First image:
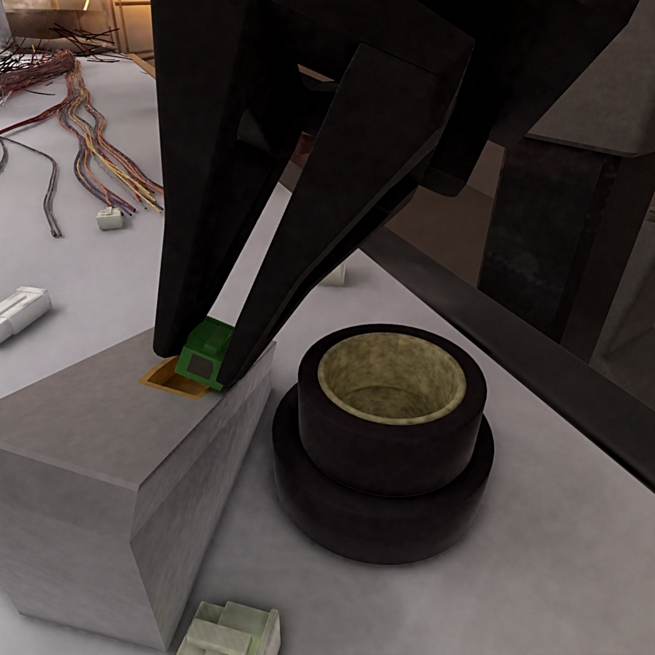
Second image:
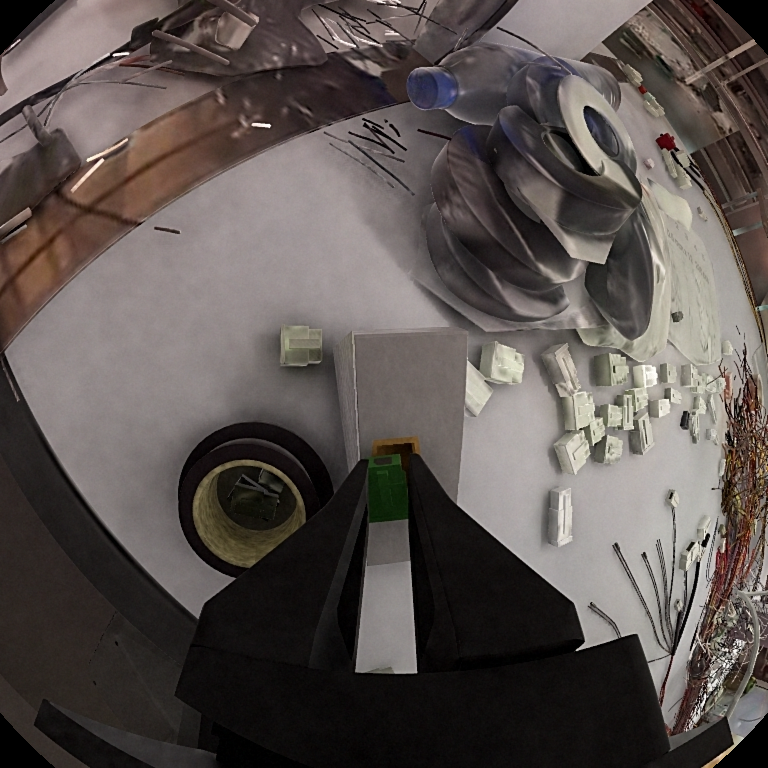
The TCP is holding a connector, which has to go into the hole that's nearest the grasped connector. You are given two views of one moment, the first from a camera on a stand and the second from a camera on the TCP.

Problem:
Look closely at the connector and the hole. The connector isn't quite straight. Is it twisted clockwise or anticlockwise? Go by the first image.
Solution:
anticlockwise

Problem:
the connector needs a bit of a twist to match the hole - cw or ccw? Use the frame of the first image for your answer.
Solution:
cw

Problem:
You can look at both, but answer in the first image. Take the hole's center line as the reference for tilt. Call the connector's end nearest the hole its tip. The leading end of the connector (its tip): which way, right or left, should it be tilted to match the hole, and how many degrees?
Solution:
Right, 9°

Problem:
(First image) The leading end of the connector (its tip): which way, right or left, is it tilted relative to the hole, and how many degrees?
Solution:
Left, 9°

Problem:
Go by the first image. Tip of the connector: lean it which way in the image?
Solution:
Right

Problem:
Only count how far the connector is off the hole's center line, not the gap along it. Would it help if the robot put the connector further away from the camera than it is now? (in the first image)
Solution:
No

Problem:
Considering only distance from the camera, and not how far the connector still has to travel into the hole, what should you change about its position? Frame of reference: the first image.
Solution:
Move it closer to the camera

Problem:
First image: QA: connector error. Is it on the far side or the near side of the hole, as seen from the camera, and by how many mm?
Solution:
Far side, 0.7 mm

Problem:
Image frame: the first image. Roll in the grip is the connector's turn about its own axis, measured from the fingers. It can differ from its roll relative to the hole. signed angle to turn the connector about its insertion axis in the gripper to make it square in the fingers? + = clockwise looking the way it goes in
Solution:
+8°

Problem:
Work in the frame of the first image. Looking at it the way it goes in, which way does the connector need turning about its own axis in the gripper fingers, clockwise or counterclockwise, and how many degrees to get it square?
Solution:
8° clockwise

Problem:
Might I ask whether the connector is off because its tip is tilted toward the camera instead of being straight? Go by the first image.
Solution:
No

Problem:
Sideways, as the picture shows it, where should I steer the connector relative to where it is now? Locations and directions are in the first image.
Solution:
Further left

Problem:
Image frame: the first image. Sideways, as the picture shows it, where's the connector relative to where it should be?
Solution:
Too far right
